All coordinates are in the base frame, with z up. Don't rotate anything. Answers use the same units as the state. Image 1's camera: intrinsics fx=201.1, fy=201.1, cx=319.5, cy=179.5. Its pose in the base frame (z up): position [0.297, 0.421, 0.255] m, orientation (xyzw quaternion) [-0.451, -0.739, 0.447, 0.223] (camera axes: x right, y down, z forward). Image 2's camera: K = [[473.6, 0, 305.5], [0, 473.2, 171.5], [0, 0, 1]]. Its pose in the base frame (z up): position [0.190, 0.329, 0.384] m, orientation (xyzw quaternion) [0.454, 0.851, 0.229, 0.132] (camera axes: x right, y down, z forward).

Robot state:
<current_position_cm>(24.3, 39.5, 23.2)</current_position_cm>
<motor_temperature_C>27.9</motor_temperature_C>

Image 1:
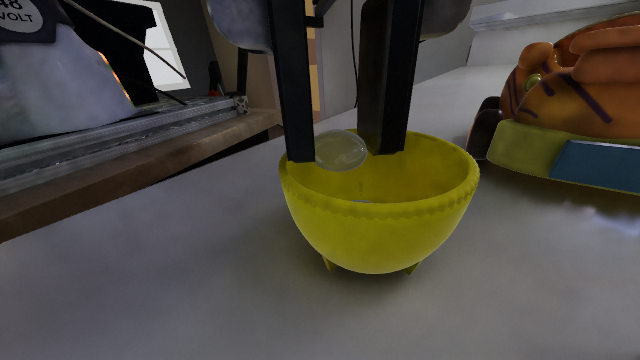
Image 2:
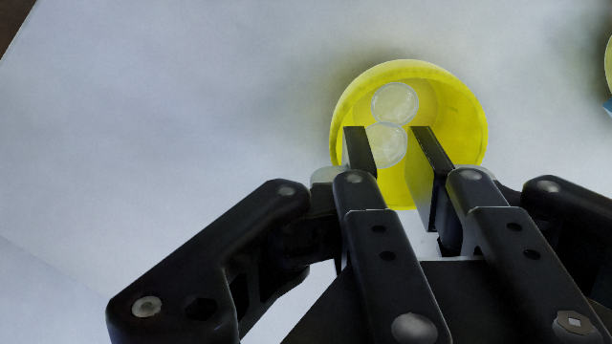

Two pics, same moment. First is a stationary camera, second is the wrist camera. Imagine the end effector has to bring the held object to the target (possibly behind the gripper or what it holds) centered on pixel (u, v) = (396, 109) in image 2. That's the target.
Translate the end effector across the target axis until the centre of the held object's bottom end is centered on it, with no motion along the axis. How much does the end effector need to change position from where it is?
(-0.7, 0.6, 0.0)
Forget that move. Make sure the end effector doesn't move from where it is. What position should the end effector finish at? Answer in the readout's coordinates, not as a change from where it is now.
(24.3, 39.5, 23.2)
